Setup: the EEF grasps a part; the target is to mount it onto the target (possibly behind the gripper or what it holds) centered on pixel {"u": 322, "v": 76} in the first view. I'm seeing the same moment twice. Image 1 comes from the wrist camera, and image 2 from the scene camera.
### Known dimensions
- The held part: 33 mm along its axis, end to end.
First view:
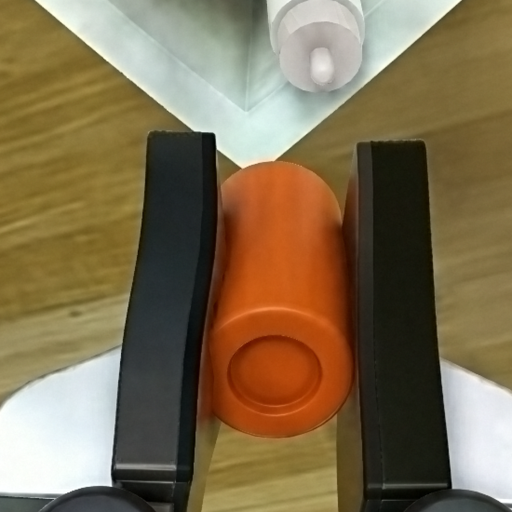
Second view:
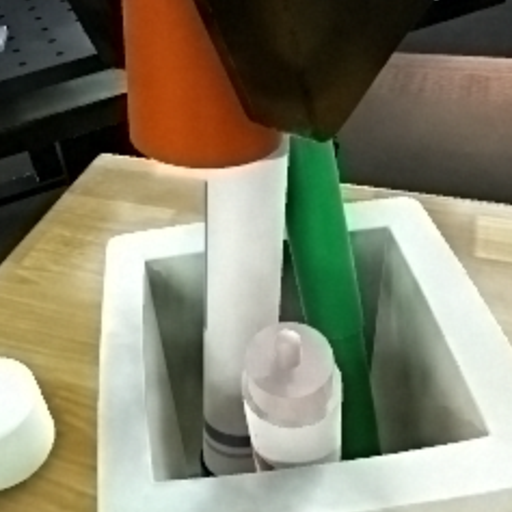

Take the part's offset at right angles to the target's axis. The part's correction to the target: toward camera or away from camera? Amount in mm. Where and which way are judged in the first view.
Toward camera, 4 mm.

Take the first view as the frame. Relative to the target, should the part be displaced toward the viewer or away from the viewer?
Toward the viewer

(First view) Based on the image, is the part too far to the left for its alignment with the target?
Yes

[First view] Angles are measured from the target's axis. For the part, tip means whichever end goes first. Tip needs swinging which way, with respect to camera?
Toward the camera.
